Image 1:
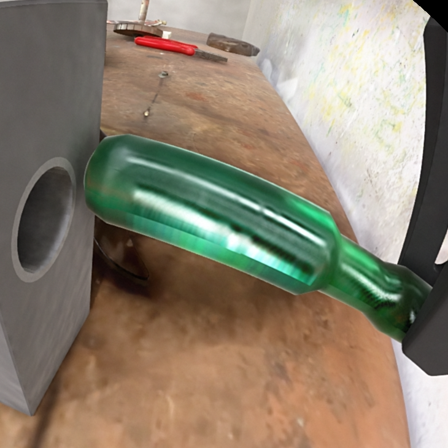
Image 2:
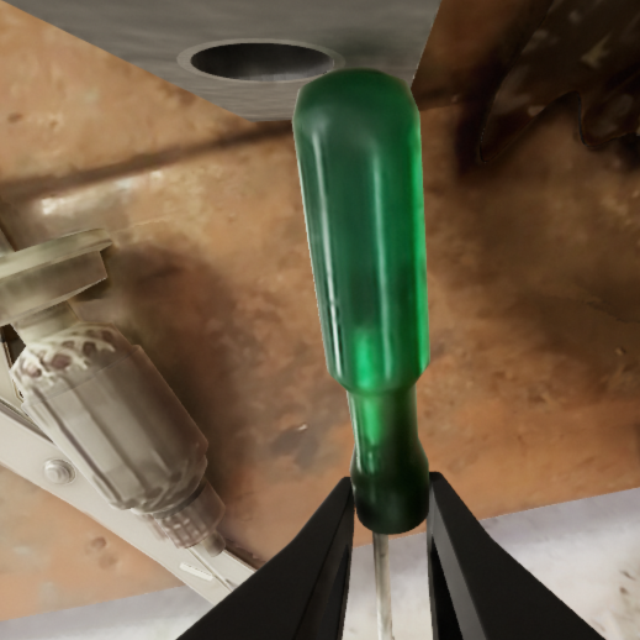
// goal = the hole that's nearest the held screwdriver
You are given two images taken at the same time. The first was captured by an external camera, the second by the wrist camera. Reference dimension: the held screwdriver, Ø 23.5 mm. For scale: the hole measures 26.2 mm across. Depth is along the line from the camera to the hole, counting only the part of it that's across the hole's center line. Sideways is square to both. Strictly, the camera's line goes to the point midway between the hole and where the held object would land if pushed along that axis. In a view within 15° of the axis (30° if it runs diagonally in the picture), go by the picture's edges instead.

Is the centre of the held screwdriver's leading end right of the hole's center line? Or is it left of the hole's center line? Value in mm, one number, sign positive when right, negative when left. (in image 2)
15.7
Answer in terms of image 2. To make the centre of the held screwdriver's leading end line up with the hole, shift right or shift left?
Left
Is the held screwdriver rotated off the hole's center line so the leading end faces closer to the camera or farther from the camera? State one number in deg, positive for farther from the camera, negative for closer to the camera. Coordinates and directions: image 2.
-1
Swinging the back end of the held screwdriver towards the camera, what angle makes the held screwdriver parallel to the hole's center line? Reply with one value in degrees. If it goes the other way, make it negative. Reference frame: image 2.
1
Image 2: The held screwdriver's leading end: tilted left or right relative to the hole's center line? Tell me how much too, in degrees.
1° left
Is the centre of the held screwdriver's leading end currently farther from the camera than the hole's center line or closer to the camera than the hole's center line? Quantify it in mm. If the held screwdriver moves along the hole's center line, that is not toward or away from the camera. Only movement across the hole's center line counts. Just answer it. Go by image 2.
8.1 mm closer
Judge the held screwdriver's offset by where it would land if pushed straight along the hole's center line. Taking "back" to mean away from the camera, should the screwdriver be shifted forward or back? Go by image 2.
back
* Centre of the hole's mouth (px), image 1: [47, 220]
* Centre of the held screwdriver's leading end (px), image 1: [90, 170]
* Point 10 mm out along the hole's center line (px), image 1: [87, 231]
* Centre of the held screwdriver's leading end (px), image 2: [351, 70]
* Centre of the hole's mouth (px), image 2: [265, 64]
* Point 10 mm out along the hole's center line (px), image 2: [272, 122]
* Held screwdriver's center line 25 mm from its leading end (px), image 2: [364, 213]
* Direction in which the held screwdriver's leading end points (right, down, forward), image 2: [-0.07, -0.95, -0.31]
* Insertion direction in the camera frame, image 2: [-0.05, -0.95, -0.30]
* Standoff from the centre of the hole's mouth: 3.1 mm
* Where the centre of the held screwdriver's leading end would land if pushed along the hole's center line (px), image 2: [350, 51]
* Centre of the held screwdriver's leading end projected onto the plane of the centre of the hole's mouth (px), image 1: [78, 168]
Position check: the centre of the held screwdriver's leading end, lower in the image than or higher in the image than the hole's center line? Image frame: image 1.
Higher
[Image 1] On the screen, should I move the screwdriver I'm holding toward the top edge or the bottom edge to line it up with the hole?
bottom
